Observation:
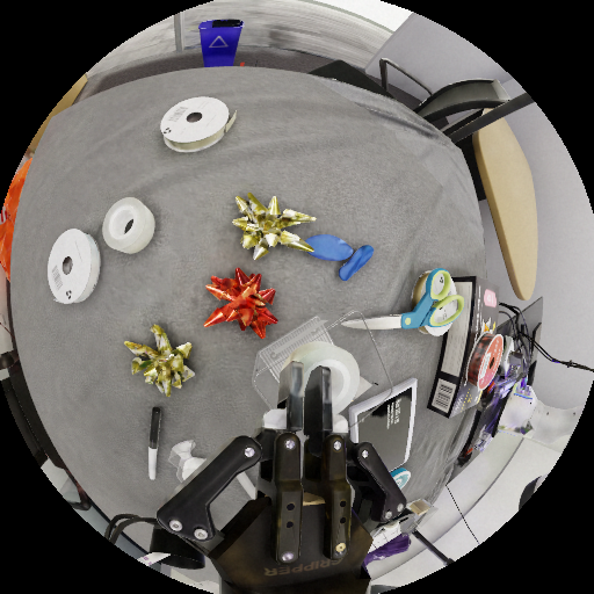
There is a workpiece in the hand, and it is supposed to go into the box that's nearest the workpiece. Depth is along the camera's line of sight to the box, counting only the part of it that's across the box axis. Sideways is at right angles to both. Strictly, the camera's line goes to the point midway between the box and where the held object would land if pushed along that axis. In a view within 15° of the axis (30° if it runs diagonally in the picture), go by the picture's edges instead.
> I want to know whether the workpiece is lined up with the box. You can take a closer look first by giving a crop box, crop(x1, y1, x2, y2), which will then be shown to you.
crop(160, 260, 490, 590)
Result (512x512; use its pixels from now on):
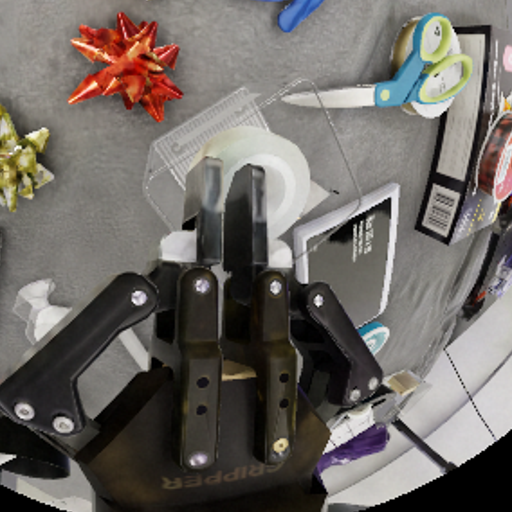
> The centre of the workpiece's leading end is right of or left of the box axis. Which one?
left
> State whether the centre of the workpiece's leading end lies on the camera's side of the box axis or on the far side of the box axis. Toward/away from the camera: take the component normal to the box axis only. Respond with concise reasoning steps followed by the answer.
Leading end at [240, 179], box at [272, 202]
Gap along the axis ≈ 2.5 mm
Pushed straight in, it lands at [239, 178]
Its miss has a component of 40.9 px towards the camera
Scale that way ≈ 1.62 px/mm
Offset = 40.9 / 1.62 = 25.2 mm
So: camera's side
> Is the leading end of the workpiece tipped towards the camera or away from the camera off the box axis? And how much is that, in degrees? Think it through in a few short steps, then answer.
Leading end at [240, 179]
10 mm back along its center line: [249, 187]
If it were straight, that would be at [248, 188]
The difference has a component of 0.6 px towards the camera
At about 1.84 px/mm, that's 0.6 / 1.84 = 0.3 mm
Its rear end leans asin(0.3 / 10) = 2° that way, so its leading end points away from the camera
So: away, 2 degrees
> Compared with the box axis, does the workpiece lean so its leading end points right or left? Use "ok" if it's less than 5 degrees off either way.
ok
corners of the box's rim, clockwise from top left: [142, 185], [309, 76], [363, 205], [236, 299]
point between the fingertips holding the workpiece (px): [225, 173]
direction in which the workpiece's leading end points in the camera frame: [-0.29, 0.02, 0.96]
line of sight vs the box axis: 38 degrees
